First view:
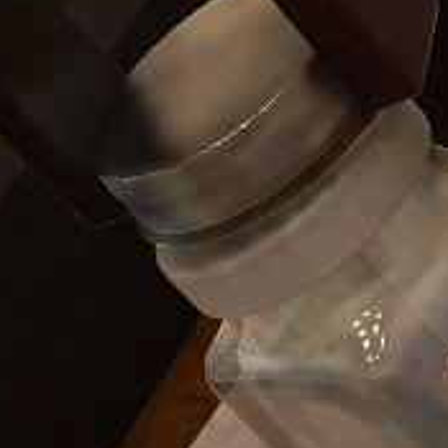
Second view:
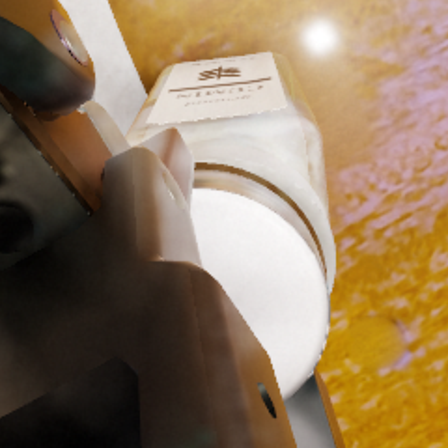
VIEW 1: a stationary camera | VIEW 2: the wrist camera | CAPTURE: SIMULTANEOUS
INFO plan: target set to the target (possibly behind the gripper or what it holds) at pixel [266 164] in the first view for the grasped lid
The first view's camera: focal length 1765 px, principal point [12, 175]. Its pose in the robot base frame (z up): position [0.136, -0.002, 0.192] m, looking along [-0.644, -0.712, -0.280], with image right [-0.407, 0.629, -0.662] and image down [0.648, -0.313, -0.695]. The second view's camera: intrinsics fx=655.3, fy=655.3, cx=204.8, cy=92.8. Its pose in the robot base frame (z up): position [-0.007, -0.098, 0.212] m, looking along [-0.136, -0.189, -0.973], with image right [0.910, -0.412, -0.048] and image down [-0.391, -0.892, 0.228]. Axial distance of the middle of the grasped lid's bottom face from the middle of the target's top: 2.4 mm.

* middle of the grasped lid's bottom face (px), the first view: [266, 132]
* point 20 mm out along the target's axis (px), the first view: [172, 59]
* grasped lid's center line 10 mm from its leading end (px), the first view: [222, 80]
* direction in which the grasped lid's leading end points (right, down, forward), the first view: [0.63, 0.69, 0.36]
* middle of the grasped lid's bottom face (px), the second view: [202, 280]
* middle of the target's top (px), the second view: [224, 266]
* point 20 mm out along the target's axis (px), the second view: [222, 330]
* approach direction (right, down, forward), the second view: [0.05, -0.23, 0.97]
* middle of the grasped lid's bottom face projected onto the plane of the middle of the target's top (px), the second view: [203, 273]
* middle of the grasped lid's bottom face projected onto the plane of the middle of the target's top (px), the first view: [276, 144]
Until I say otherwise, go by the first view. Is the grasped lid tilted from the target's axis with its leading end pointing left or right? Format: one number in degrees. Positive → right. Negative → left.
-1
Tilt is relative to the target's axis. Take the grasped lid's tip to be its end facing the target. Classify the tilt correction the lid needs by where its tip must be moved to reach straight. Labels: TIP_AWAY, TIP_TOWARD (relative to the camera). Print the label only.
TIP_TOWARD
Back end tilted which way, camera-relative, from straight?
Toward the camera.
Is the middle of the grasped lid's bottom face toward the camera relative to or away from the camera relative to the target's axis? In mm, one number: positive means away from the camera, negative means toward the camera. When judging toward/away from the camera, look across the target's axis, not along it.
3.1
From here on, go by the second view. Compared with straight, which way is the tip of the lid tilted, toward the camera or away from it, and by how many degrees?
Away from the camera, 5°
